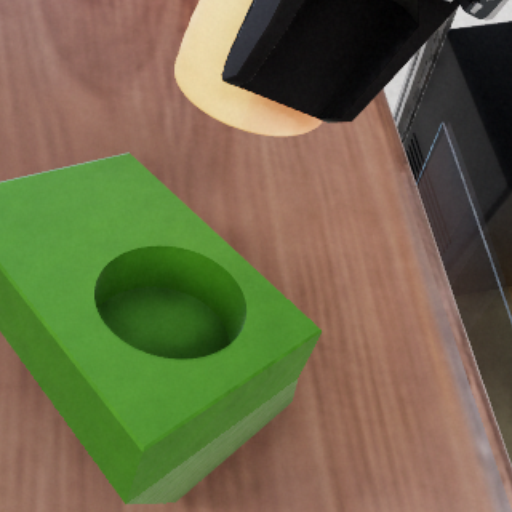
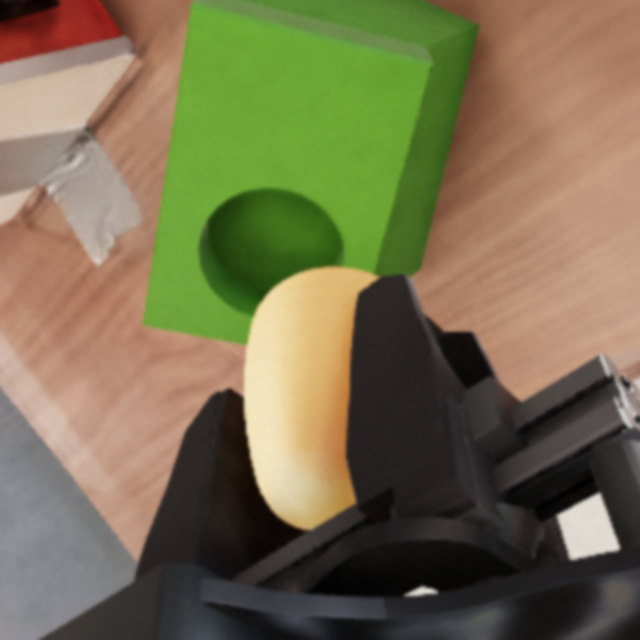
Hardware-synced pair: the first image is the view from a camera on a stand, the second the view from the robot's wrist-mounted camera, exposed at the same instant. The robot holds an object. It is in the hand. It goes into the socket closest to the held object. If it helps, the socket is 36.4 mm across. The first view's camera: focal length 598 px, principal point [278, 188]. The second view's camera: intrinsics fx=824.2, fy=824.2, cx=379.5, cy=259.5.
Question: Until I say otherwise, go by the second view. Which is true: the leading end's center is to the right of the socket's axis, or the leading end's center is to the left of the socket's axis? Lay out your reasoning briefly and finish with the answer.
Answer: Leading end at [340, 342], socket at [272, 255]
Gap along the axis ≈ 49.7 mm
Pushed straight in, it lands at [340, 238]
Its miss has a component of 67.0 px right
Scale that way ≈ 4.02 px/mm
Offset = 67.0 / 4.02 = 16.7 mm
Answer: Right

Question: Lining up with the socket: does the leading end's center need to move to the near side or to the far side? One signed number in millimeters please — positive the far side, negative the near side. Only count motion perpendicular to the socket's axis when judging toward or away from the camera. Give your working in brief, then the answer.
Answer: The second view: leading end at [340, 342], socket at [272, 255]
The first view: leading end at [252, 88], socket at [173, 296]
Let g be the gap along the axis, d the offset away from the second view's camera, and s the offset to the right in the second view
s ≈ 16.7 mm
In the second view it looks 14.2 mm out along the axis: 0.43 g + 0.9 d - 0.08 s = 14.2
In the first view it looks 47.7 mm out along the axis: 0.71 g - 0.38 d + 0.6 s = 47.7
Solving: g = 49.6 mm, d = -6.4 mm
Answer: +6.4

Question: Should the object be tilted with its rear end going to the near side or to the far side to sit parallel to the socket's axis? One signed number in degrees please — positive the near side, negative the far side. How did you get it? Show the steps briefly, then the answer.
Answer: If it were straight, the object would be seen about 31° from end-on
It's seen about 35° from end-on
Its rear end leans 35 - 31 = 4° to the far side, so its leading end points to the near side
Answer: +4
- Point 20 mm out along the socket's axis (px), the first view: [192, 234]
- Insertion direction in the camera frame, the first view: [-0.30, 0.79, 0.53]
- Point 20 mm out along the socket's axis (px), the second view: [265, 293]
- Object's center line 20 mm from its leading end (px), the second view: [328, 407]
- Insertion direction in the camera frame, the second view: [-0.04, -0.43, 0.90]
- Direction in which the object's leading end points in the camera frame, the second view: [0.06, -0.48, 0.88]
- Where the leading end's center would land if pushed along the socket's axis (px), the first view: [199, 254]

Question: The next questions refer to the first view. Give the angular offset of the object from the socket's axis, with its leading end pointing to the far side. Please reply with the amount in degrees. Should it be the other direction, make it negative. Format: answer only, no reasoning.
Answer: +7
